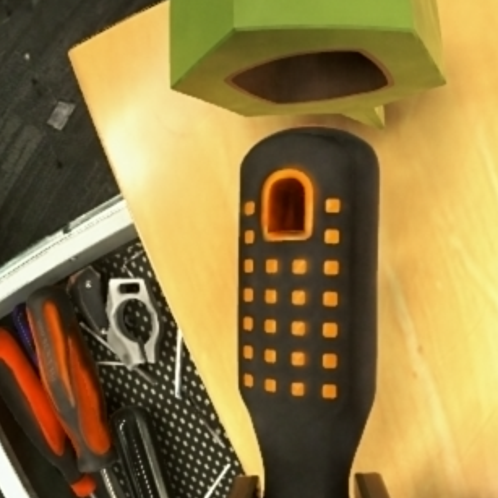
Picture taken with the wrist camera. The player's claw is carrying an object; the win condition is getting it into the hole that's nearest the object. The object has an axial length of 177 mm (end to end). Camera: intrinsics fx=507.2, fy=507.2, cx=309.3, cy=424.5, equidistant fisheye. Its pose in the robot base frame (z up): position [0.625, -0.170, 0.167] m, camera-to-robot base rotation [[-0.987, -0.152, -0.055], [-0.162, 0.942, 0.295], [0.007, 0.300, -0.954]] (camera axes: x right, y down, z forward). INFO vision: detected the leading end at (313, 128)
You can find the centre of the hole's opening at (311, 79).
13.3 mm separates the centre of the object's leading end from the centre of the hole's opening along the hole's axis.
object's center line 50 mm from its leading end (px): (311, 343)
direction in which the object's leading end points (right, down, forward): [0.01, -0.96, -0.28]
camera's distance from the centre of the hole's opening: 12.7 cm
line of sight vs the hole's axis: 69°
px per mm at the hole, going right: 4.3
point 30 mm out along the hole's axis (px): (319, 199)
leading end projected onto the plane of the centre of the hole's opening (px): (309, 76)
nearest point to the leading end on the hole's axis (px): (315, 131)
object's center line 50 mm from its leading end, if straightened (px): (324, 342)
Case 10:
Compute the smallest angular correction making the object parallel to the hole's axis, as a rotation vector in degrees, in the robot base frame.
[-1, 0, 4]
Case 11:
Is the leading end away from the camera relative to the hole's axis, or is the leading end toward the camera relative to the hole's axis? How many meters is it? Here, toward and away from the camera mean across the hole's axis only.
toward, 0.0027 m
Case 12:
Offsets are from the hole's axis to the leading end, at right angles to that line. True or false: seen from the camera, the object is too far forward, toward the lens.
True
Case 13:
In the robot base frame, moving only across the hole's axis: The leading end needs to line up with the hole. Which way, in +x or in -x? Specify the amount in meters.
-x, 0.0005 m
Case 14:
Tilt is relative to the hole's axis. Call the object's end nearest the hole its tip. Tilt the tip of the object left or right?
Left
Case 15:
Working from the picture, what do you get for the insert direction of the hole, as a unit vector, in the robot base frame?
[0.22, -0.98, 0.00]
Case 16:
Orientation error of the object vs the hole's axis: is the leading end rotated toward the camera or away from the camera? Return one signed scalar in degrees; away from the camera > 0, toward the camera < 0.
1
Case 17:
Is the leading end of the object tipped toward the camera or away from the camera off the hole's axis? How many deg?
away, 1°
